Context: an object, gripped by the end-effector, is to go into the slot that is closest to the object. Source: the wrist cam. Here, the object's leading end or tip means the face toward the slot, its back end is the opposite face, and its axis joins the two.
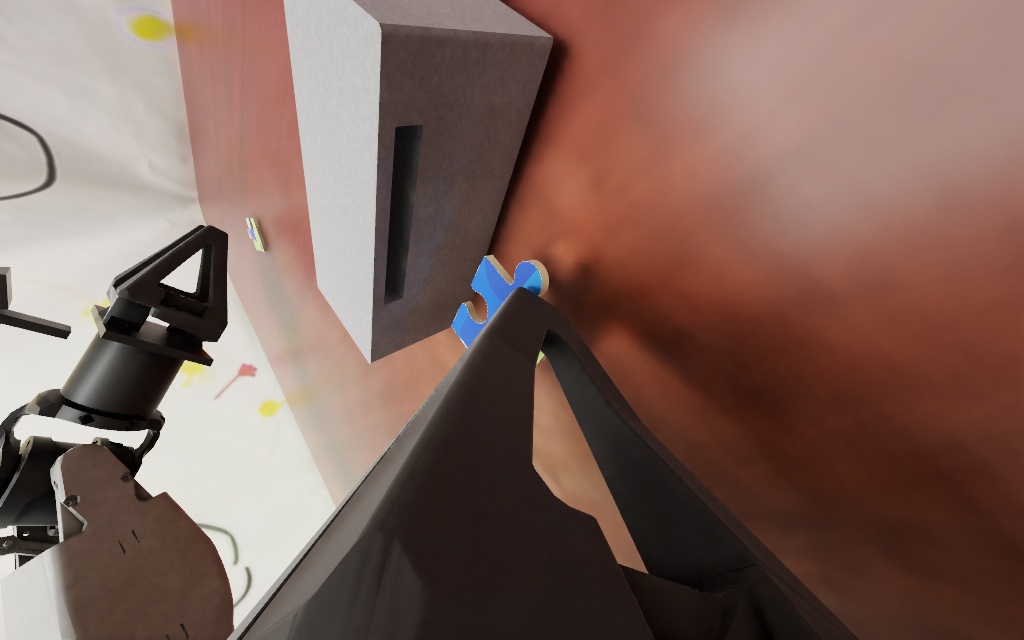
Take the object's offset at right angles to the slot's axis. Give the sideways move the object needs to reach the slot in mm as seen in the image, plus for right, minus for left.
-3 mm
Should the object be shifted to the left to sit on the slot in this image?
Yes
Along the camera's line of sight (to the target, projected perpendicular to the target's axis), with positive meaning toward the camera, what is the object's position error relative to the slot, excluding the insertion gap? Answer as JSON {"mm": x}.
{"mm": -21}
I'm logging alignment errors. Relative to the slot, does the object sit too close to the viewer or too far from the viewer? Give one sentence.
It sits too far from the viewer.
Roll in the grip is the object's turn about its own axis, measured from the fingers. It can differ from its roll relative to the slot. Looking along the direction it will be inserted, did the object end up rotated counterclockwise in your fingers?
Yes
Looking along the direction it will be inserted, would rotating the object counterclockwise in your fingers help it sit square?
No
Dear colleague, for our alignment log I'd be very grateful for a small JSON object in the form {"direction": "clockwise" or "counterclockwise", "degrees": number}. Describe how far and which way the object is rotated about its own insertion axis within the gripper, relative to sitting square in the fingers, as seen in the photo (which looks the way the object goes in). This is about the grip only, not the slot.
{"direction": "counterclockwise", "degrees": 15}
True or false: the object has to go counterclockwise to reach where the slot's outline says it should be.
True.
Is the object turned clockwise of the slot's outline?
Yes.
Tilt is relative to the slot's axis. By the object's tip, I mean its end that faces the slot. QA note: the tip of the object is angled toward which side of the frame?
Right
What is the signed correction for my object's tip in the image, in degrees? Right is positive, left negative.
-3°
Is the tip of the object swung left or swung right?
It's swung right.
